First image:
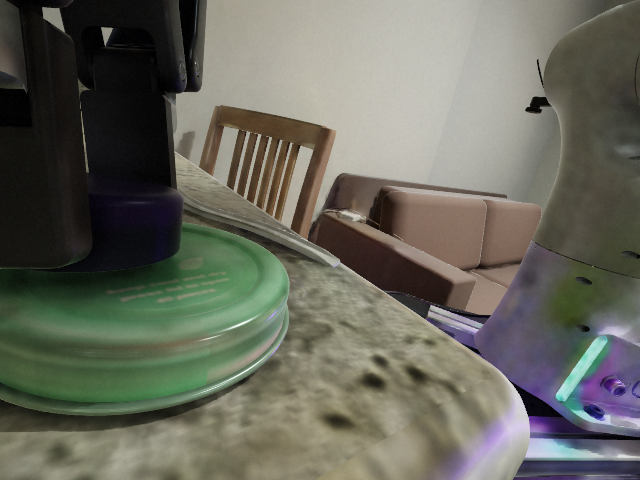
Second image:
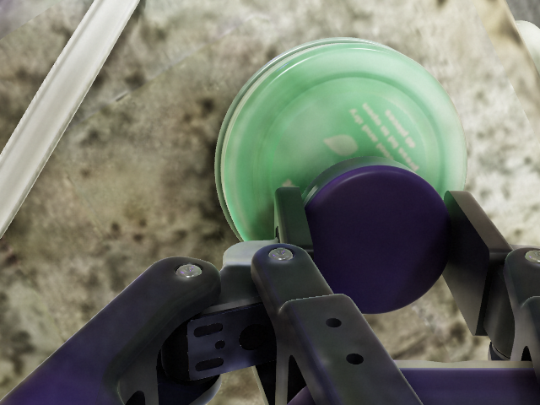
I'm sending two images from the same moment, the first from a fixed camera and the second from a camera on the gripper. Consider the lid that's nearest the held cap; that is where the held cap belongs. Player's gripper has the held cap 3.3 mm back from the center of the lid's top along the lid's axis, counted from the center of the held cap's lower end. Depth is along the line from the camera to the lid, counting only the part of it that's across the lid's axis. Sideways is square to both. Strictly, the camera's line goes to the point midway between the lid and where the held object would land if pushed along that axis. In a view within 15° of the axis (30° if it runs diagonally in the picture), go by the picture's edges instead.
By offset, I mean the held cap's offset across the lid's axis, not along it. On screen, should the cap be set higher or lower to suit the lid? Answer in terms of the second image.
higher
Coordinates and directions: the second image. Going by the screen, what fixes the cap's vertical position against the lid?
Bring it higher
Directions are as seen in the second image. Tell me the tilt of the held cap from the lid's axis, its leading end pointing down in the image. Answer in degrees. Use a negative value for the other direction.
-1
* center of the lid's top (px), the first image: (157, 260)
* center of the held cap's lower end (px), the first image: (88, 244)
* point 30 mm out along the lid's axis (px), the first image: (163, 141)
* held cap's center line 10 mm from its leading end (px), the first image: (89, 202)
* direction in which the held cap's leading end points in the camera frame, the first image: [-0.17, 0.96, 0.21]
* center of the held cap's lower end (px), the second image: (364, 227)
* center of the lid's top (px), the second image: (350, 173)
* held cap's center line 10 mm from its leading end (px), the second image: (372, 238)
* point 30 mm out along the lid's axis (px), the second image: (388, 198)
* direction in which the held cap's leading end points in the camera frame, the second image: [-0.06, -0.26, 0.96]
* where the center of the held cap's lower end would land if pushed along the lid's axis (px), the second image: (361, 223)
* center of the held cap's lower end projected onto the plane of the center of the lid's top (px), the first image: (89, 256)
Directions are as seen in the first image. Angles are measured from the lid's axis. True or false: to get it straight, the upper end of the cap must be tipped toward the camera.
True
